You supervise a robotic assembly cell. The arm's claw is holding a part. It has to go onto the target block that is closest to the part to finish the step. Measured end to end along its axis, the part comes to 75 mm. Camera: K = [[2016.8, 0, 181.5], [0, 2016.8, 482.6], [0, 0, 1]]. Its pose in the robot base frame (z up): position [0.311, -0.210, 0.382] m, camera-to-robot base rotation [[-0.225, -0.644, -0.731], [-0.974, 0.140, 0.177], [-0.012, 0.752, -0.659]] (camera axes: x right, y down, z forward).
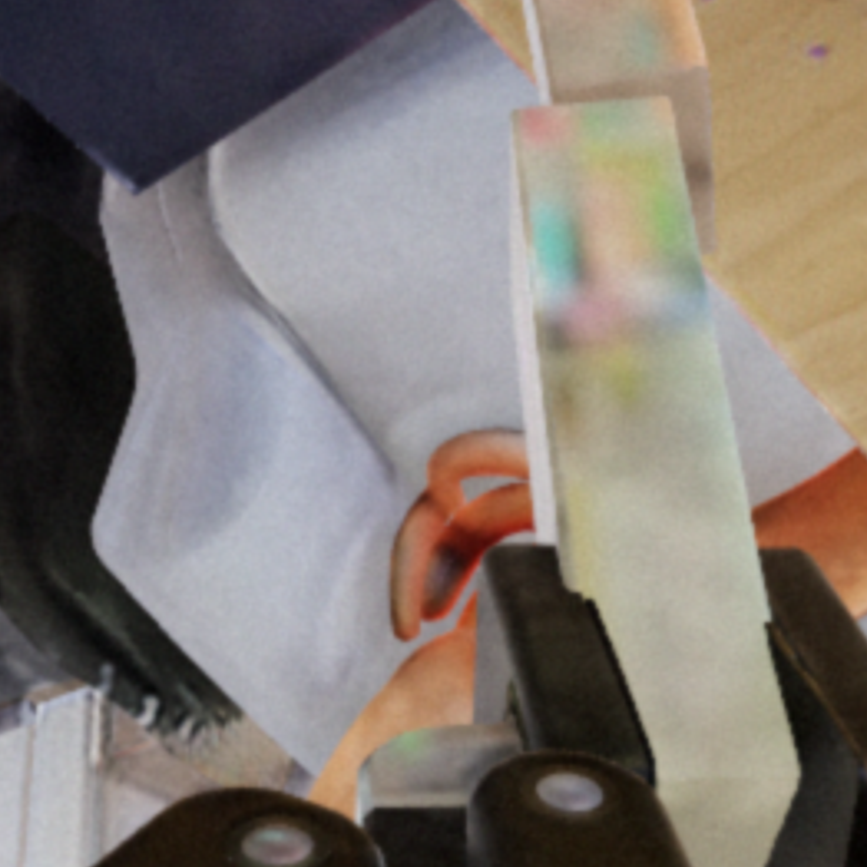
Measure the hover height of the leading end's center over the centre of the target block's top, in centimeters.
0.21
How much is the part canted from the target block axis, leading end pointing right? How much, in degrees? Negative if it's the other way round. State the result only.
+1
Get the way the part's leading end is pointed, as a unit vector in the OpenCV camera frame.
[0.03, -0.76, 0.65]
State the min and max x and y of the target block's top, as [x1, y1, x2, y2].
[548, 63, 718, 280]
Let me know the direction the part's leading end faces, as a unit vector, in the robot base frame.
[0.01, -0.02, -1.00]
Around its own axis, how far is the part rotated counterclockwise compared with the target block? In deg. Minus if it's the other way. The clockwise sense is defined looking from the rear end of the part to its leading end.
-6
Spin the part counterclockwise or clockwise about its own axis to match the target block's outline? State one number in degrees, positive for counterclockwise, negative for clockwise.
+6
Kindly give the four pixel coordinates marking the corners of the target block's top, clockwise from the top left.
(548, 91), (710, 63), (718, 256), (570, 280)
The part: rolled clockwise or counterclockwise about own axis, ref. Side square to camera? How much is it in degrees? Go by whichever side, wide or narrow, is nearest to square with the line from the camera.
8 deg clockwise
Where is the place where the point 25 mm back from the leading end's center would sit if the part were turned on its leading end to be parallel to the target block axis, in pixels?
(619, 378)
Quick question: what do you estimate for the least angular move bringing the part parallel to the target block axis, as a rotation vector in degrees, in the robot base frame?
[1, 0, 0]
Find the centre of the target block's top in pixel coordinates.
(636, 177)
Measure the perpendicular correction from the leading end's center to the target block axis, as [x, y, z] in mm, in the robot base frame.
[-0.2, -5.2, 0.0]
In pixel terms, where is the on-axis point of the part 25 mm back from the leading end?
(614, 380)
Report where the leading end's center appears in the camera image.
(586, 198)
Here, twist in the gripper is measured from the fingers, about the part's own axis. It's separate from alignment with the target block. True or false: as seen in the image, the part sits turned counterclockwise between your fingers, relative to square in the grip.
True
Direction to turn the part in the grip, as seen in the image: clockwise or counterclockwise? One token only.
clockwise
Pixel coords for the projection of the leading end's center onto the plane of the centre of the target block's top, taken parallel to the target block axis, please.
(583, 184)
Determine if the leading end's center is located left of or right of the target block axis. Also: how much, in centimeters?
0.52 cm left
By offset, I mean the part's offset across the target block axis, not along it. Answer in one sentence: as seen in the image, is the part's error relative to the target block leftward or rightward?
Its error is leftward.
